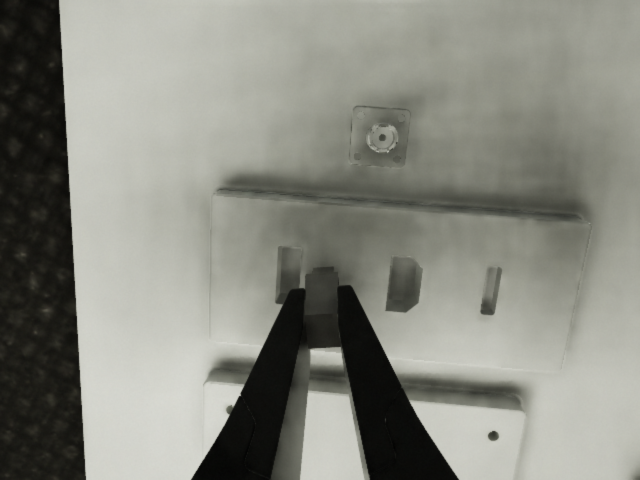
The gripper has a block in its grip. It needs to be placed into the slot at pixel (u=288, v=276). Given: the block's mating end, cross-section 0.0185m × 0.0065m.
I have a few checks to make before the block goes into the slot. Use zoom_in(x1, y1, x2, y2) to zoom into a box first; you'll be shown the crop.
zoom_in(240, 210, 400, 370)
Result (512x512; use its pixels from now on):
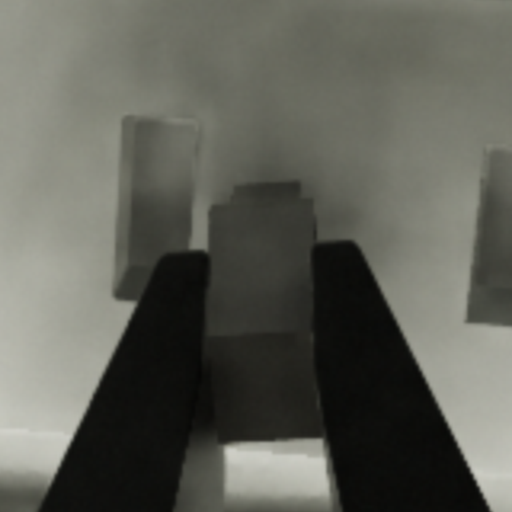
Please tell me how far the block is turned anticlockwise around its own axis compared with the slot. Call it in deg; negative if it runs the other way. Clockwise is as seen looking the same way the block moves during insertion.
9
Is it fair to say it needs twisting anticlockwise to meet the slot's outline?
No
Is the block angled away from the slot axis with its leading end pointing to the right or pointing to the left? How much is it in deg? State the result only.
1° left
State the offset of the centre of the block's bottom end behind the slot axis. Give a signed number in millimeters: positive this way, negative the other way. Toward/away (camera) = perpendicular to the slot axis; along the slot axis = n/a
2.3
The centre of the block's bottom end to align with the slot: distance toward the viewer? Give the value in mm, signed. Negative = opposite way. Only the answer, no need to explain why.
2.3
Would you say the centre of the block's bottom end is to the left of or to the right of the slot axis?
right
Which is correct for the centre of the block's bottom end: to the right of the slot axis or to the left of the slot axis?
right
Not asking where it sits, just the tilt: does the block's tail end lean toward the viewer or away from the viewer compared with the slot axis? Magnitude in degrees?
1° away
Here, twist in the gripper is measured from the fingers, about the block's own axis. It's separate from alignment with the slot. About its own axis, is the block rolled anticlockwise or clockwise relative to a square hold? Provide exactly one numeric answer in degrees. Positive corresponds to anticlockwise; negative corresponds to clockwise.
0
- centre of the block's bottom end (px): (274, 270)
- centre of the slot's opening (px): (155, 211)
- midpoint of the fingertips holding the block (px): (253, 278)
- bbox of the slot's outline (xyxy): [112, 113, 198, 306]
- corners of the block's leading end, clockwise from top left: (233, 184), (300, 180), (314, 354), (249, 358)
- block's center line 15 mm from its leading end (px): (269, 333)
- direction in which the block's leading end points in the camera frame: [0.04, -0.26, 0.97]
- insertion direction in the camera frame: [0.05, -0.23, 0.97]
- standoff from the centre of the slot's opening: 2.0 mm
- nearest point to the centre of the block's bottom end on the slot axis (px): (152, 217)
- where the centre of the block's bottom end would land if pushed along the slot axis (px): (275, 264)
